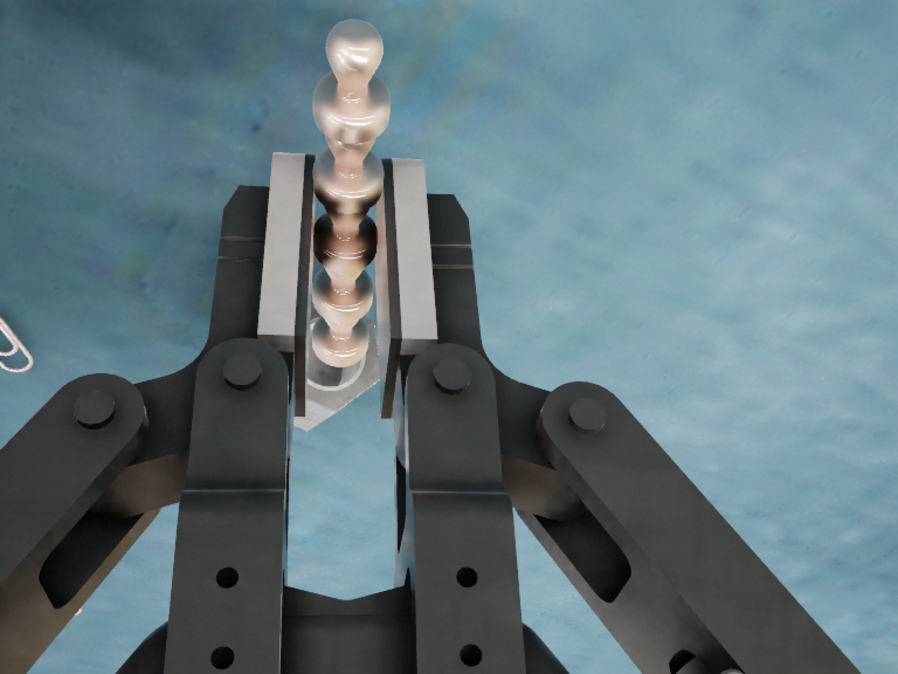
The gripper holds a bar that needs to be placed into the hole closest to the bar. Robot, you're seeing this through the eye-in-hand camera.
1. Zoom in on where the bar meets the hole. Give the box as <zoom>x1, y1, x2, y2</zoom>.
<zoom>210, 250, 400, 440</zoom>
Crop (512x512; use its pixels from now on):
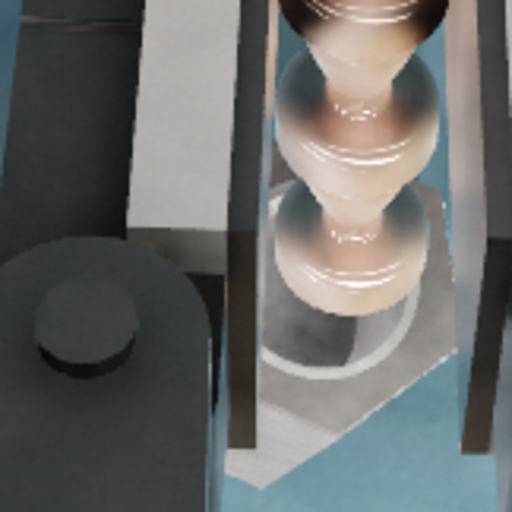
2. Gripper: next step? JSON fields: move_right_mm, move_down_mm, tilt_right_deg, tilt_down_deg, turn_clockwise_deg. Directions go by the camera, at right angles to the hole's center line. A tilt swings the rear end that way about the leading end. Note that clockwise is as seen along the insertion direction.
{"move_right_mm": -0.9, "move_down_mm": 0.7, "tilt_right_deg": 12, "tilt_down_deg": 18, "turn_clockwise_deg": 0}
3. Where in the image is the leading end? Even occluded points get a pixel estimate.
(350, 253)
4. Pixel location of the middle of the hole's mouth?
(320, 277)
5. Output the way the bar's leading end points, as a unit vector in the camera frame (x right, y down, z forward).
[-0.11, 0.52, 0.85]
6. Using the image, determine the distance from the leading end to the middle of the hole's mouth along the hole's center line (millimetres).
5.9
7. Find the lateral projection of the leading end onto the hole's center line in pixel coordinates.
(338, 261)
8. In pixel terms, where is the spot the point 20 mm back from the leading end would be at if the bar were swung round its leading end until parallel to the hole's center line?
(421, 189)
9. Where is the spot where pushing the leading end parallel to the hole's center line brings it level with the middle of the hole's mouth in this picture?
(332, 270)
